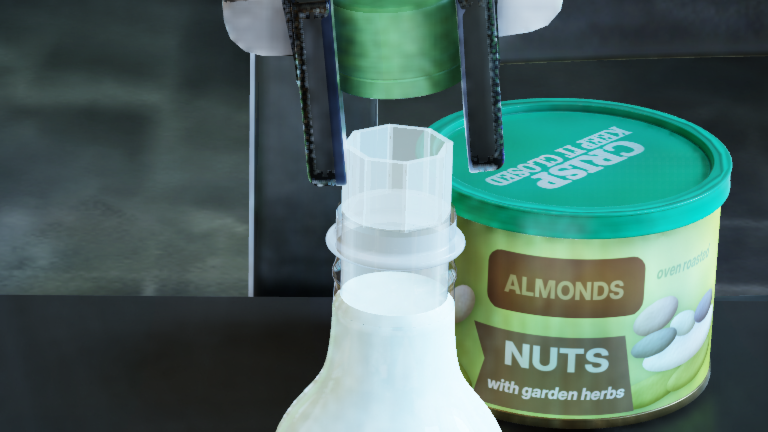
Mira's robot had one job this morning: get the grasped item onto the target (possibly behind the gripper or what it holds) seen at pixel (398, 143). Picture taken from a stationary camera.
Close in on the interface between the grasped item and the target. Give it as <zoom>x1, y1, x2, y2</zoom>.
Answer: <zoom>280, 0, 520, 240</zoom>
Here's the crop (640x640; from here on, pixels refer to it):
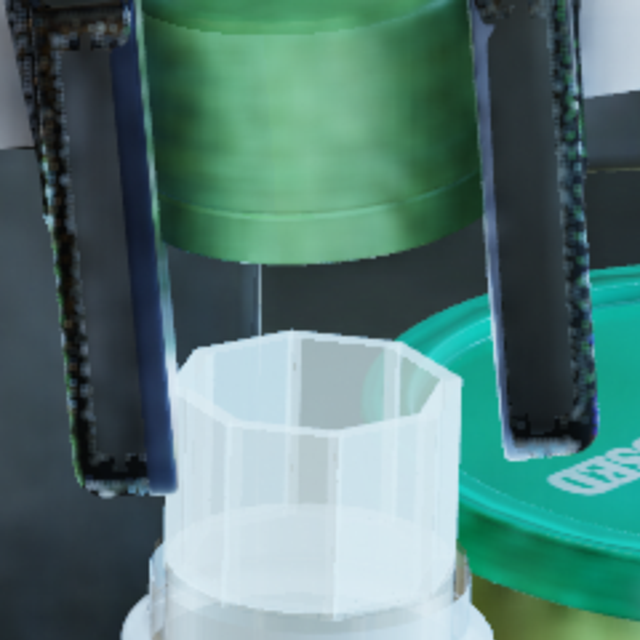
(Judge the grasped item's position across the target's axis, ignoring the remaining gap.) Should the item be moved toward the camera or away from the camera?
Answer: toward the camera
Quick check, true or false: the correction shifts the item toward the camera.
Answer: True
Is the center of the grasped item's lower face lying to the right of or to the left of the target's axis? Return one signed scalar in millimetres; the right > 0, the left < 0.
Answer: -0.1
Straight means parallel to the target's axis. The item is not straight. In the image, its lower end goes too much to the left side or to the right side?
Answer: right
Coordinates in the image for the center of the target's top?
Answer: (315, 383)
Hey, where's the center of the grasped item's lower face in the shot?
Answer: (318, 196)
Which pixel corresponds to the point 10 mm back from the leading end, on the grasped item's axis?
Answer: (308, 62)
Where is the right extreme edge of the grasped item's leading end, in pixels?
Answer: (503, 185)
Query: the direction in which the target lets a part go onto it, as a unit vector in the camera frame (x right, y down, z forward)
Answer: [-0.02, 0.92, 0.39]
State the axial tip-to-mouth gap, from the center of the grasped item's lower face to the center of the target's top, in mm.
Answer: 12.5 mm
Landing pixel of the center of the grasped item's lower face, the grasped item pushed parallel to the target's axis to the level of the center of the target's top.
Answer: (314, 363)
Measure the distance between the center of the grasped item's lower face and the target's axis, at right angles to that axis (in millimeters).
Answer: 3.9 mm
